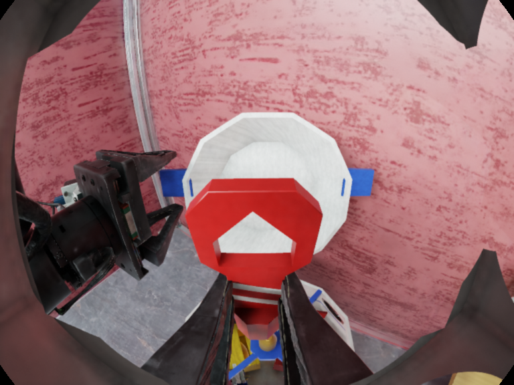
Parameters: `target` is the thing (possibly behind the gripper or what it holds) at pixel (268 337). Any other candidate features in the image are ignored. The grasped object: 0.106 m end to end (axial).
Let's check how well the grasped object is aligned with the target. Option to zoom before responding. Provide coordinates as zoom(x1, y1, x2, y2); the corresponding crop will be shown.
zoom(200, 285, 300, 385)
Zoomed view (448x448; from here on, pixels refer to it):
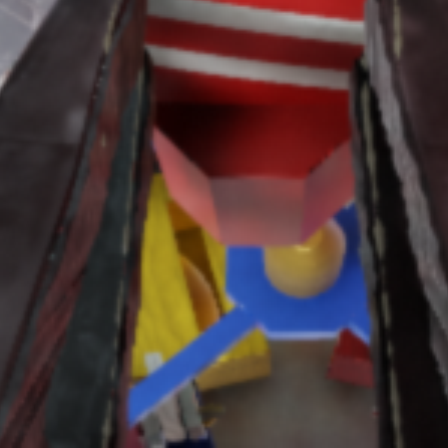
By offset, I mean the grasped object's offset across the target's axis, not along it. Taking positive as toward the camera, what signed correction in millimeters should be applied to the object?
-6.1 mm
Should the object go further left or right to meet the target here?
right
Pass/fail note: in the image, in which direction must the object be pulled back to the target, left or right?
Right
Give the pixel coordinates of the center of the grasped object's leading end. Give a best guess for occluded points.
(262, 165)
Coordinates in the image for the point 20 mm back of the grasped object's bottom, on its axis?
(259, 115)
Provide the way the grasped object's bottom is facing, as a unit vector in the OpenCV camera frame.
[0.02, 0.81, 0.58]
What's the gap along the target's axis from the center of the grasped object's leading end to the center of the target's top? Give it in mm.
59.3 mm
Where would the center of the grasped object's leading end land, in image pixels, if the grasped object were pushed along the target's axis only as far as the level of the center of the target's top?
(266, 260)
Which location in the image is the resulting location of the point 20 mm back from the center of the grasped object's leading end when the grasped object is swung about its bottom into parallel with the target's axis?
(260, 114)
